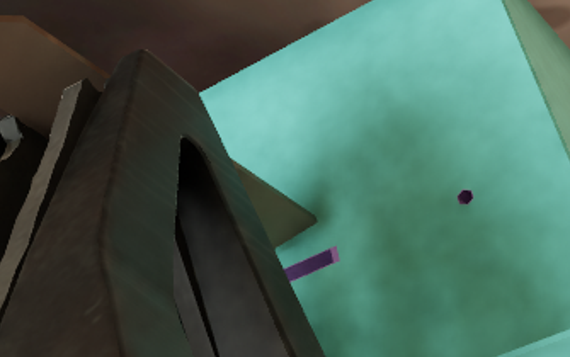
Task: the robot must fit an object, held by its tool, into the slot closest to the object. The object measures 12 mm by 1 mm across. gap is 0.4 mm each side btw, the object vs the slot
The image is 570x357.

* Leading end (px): (276, 243)
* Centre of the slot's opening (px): (286, 275)
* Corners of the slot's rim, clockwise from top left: (241, 288), (330, 249), (333, 262), (243, 301)
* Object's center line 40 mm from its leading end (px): (67, 107)
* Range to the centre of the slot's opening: 15.9 cm
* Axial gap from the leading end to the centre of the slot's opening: 0.002 m
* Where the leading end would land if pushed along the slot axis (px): (283, 248)
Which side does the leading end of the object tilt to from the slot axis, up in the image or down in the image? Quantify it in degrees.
Up, 2°
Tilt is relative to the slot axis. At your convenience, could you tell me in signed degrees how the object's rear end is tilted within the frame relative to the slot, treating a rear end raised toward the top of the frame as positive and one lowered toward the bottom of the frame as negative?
-2°
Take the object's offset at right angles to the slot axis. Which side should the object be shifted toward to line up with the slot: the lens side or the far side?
the lens side
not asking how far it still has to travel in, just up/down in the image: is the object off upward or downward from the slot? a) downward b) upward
b
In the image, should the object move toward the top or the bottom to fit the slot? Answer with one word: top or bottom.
bottom
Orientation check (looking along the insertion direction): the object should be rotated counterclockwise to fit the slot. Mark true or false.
False
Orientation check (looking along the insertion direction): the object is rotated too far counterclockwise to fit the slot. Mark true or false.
True
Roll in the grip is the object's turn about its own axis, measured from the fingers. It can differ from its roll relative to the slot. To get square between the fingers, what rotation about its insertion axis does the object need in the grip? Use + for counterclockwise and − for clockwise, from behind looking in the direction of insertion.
-9°
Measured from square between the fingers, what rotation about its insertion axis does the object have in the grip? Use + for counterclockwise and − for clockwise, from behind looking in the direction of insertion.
9°
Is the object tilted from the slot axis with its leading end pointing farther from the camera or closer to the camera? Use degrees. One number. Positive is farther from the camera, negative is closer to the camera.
+1
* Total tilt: 3°
